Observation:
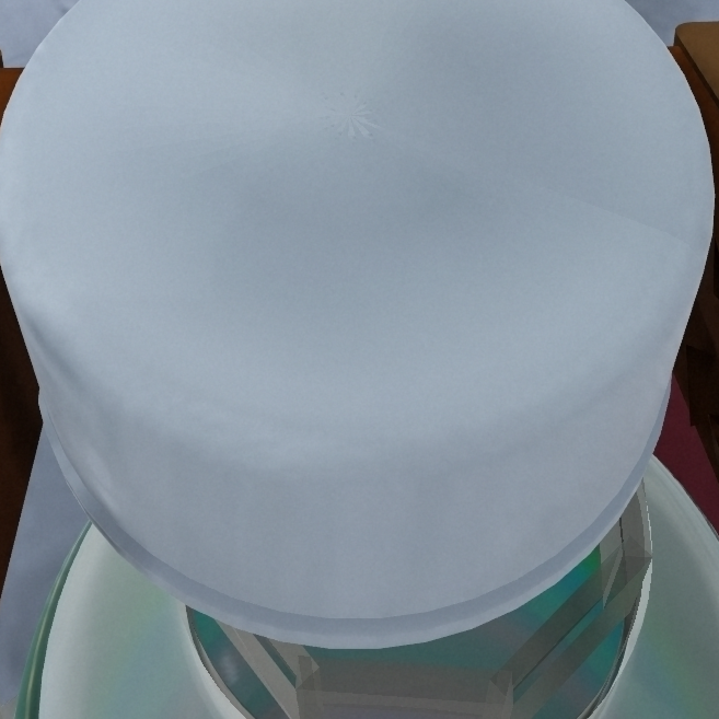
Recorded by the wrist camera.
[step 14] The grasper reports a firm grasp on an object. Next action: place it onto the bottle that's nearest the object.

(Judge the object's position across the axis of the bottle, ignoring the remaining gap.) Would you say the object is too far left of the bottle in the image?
Yes
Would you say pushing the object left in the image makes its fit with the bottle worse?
Yes
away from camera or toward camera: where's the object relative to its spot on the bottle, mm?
away from camera, 3.2 mm
